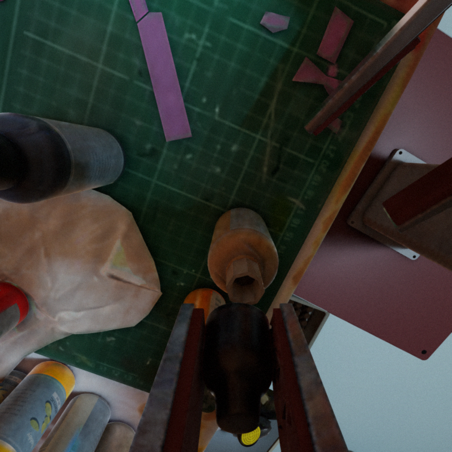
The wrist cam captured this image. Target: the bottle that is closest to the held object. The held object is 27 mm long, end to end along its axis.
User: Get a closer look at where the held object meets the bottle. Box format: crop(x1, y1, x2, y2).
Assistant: crop(100, 192, 360, 452)
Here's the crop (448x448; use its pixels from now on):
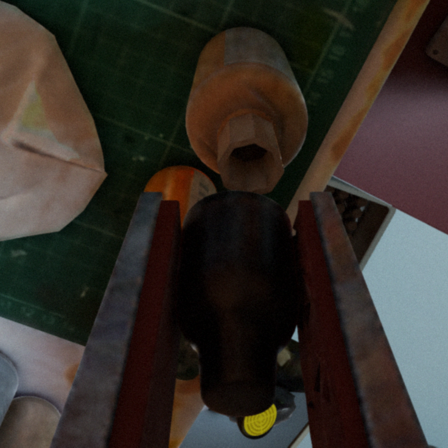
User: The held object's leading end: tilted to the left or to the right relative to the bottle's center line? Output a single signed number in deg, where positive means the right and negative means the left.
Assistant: 2
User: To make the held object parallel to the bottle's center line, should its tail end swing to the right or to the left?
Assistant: Right
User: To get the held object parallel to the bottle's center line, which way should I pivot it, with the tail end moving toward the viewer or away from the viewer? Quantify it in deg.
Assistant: Toward, 15°
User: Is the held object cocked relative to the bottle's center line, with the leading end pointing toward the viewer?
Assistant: Yes
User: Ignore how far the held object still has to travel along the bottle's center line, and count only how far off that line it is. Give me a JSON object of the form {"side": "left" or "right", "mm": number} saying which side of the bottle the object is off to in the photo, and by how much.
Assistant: {"side": "left", "mm": 3.5}
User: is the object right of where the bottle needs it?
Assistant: no
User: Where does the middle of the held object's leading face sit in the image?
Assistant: (236, 227)
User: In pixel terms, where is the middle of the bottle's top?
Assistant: (250, 168)
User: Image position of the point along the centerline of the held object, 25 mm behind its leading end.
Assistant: (237, 382)
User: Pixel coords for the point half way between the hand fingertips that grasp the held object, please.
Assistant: (236, 246)
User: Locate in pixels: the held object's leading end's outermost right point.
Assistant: (291, 226)
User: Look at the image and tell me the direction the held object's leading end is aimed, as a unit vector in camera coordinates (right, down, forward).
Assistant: [0.03, -0.50, 0.86]
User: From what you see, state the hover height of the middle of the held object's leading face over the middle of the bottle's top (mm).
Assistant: 21.1 mm
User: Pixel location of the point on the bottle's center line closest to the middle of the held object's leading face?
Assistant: (256, 226)
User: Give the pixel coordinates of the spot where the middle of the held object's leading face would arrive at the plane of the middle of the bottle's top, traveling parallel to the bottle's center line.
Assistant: (235, 169)
